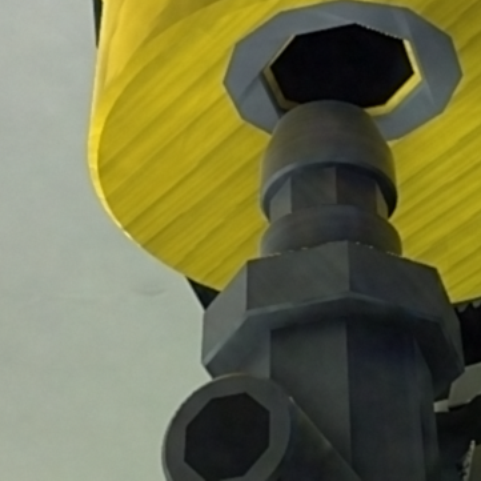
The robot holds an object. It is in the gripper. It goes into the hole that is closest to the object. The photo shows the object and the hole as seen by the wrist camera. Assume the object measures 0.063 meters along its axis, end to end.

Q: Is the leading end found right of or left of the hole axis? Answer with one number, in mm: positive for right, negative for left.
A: -1.8
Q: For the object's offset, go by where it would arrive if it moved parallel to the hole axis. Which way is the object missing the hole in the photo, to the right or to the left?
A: It's missing it to the left.
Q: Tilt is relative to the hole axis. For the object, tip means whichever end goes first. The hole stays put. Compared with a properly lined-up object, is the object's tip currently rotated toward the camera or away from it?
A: The tip is rotated 4° away from the camera.
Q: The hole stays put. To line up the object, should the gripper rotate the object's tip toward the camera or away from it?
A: Rotate the tip 4° toward the camera.
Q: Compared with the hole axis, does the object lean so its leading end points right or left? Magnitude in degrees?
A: 1 degree right
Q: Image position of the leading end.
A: x=326, y=133
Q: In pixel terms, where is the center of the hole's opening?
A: x=342, y=78
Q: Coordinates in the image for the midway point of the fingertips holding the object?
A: x=350, y=468
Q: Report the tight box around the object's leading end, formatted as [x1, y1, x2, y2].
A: [269, 95, 383, 169]
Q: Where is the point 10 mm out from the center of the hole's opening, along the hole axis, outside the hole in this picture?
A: x=348, y=166
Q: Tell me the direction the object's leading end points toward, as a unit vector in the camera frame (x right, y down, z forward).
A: [-0.03, -0.67, 0.74]
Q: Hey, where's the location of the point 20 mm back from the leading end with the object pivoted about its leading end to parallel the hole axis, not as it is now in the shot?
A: x=338, y=335
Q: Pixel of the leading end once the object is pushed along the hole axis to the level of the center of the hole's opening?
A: x=323, y=79
